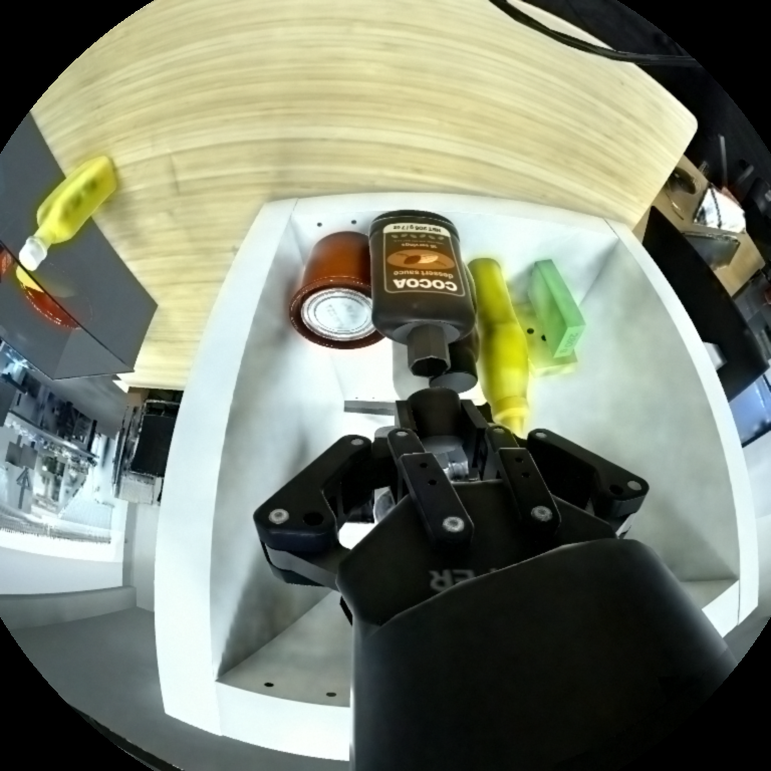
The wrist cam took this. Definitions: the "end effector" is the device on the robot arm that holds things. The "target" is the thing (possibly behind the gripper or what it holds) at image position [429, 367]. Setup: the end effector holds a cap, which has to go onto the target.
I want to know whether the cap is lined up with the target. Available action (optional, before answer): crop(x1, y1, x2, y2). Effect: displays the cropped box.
crop(380, 330, 530, 480)
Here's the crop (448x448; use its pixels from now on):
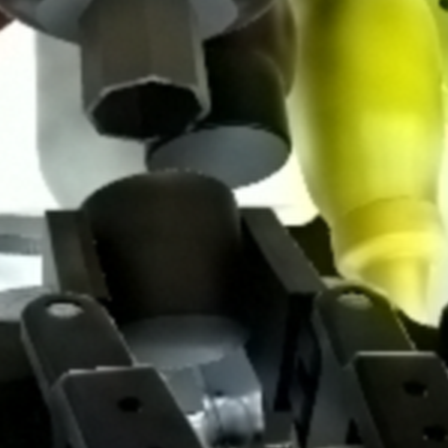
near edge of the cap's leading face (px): (152, 169)
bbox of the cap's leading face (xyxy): [75, 168, 236, 247]
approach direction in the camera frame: [-0.01, -0.88, 0.47]
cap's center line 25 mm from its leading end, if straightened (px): (165, 340)
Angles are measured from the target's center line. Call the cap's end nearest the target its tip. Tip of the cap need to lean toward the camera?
Yes
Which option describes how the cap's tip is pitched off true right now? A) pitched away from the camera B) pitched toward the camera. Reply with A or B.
A
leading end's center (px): (156, 211)
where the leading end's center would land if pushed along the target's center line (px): (147, 112)
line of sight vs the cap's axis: 62°
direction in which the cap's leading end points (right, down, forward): [-0.02, -0.85, 0.52]
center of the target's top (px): (147, 112)
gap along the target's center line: 21.4 mm
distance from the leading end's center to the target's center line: 0.1 mm
